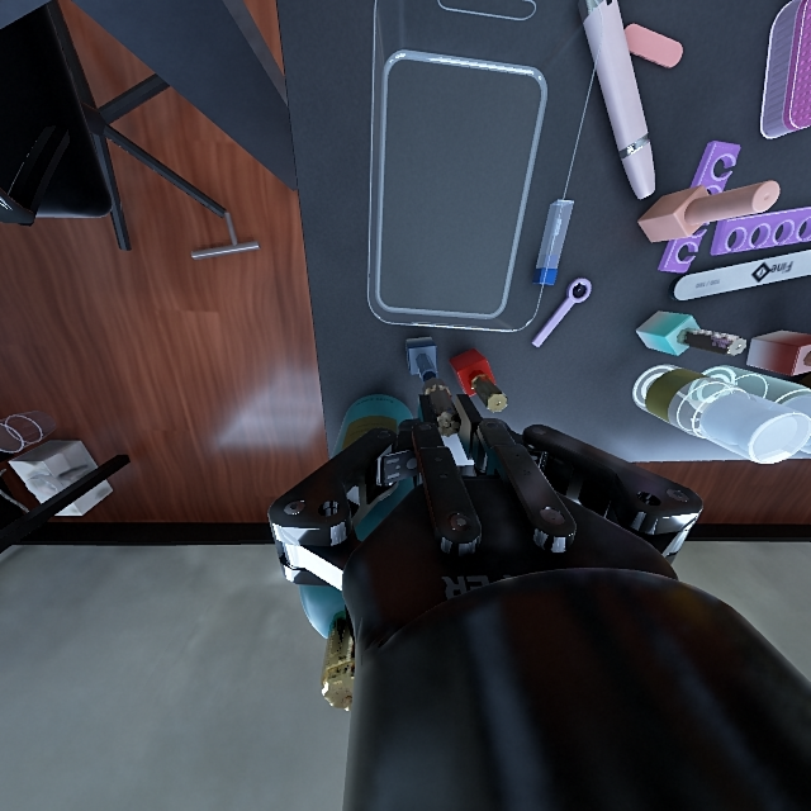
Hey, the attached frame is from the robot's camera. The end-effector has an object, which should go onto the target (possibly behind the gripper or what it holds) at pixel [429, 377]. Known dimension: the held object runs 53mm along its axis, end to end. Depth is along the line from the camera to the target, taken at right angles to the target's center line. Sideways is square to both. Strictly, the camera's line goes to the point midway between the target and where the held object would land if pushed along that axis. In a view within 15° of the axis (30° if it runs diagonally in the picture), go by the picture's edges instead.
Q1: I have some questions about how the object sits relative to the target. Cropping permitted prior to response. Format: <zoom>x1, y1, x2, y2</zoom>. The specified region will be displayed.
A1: <zoom>360, 340, 490, 470</zoom>
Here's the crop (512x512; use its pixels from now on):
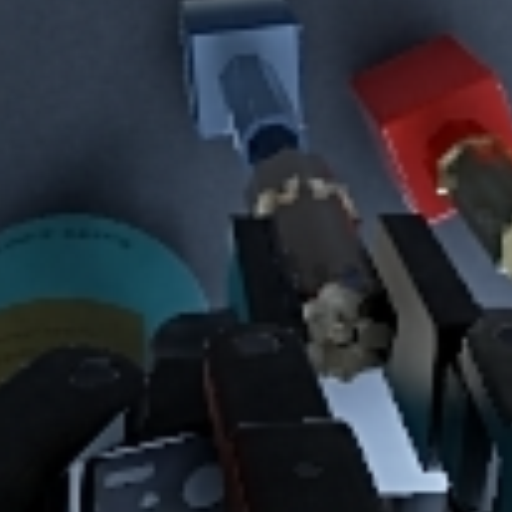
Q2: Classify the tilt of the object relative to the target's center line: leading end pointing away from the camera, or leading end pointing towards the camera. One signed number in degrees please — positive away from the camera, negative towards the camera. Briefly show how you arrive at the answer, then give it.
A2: Leading end at x=291, y=191
50 mm back along its center line: x=339, y=324
If it were straight, that would be at x=338, y=315
The difference has a component of 8.8 px away from the camera
At about 6.35 px/mm, that's 8.8 / 6.35 = 1.4 mm
Its rear end leans asin(1.4 / 50) = 2° that way, so its leading end points towards the camera
Answer: -2
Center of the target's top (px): x=273, y=148
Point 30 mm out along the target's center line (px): x=294, y=205
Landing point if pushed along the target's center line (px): x=280, y=164
